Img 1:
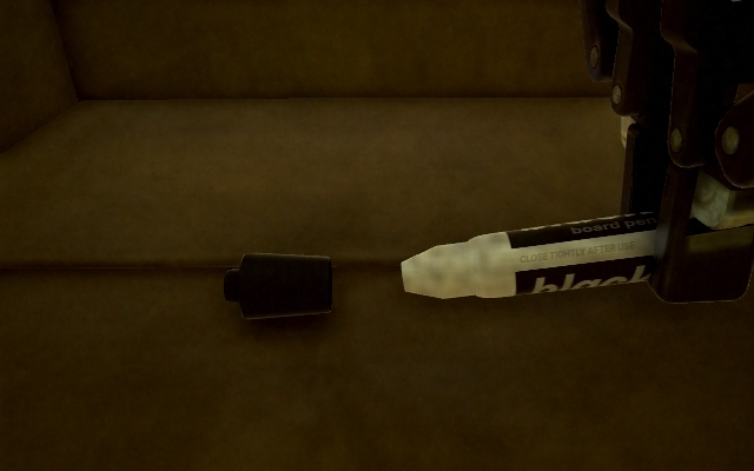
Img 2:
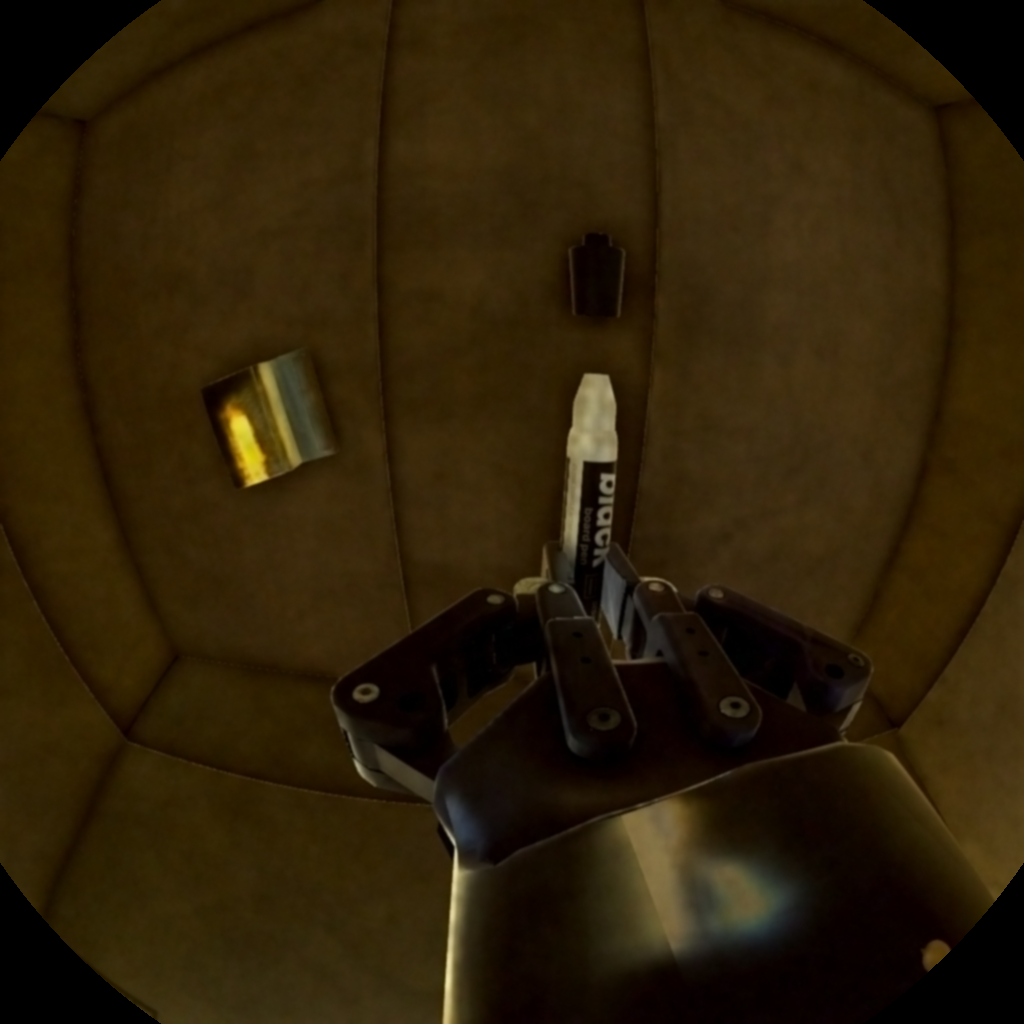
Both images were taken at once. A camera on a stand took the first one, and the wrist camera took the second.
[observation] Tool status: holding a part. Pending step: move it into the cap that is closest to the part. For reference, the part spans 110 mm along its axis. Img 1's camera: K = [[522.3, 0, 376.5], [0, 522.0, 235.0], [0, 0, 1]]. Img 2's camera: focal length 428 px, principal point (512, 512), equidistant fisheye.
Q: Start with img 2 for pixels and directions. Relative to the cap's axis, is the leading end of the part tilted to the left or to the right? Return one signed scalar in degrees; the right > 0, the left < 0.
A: 0

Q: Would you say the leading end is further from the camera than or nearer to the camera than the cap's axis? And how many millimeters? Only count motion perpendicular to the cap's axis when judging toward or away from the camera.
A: 2.0 mm nearer

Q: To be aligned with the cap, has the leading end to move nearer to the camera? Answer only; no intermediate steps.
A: no

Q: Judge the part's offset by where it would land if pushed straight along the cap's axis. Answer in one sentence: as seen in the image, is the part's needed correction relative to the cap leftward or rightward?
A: Its needed correction is leftward.

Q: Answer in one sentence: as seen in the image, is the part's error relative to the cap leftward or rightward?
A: Its error is rightward.

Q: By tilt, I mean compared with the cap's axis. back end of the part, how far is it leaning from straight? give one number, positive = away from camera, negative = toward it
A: -10°

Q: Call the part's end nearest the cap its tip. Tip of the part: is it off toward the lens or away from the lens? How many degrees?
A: Away from the lens, 10°
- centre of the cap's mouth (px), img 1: (329, 284)
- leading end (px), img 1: (403, 276)
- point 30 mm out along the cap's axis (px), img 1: (438, 282)
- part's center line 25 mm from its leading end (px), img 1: (495, 265)
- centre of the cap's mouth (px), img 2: (596, 315)
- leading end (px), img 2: (596, 374)
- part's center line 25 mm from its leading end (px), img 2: (592, 447)
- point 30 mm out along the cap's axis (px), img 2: (593, 401)
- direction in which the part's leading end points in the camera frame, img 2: [0.03, -0.96, -0.29]
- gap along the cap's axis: 20.2 mm
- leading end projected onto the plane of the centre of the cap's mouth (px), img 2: (598, 315)
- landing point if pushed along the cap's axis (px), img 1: (329, 278)
